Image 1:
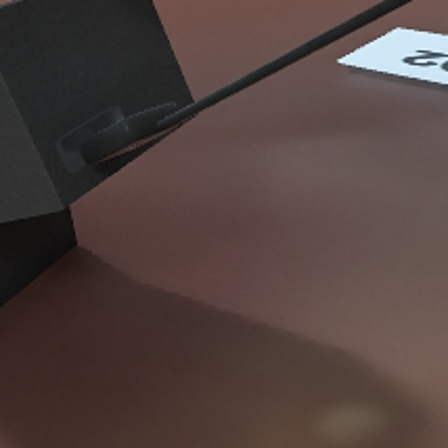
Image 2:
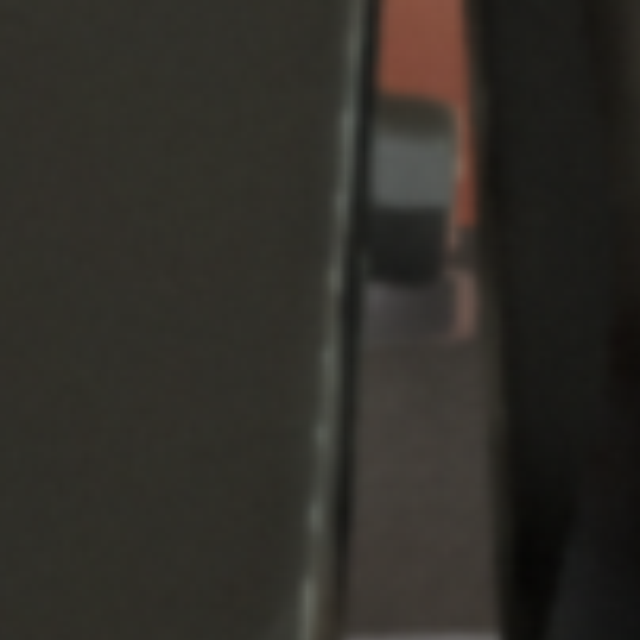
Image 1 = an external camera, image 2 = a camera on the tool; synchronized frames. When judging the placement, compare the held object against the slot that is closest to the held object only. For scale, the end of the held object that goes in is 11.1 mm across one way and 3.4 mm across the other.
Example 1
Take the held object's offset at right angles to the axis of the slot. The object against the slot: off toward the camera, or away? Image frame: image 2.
away
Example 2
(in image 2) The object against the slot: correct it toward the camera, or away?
toward the camera
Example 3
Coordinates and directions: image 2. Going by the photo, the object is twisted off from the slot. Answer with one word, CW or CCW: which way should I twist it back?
CCW
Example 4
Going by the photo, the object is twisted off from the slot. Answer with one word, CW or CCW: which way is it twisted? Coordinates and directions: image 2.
CW
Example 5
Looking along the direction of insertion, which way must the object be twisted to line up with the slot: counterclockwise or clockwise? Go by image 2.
counterclockwise
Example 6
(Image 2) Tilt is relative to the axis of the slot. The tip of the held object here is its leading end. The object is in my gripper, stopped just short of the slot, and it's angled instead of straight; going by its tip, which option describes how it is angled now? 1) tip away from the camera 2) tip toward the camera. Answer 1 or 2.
1
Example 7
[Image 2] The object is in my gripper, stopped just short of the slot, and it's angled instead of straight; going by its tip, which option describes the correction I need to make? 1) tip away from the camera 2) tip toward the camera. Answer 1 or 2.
2
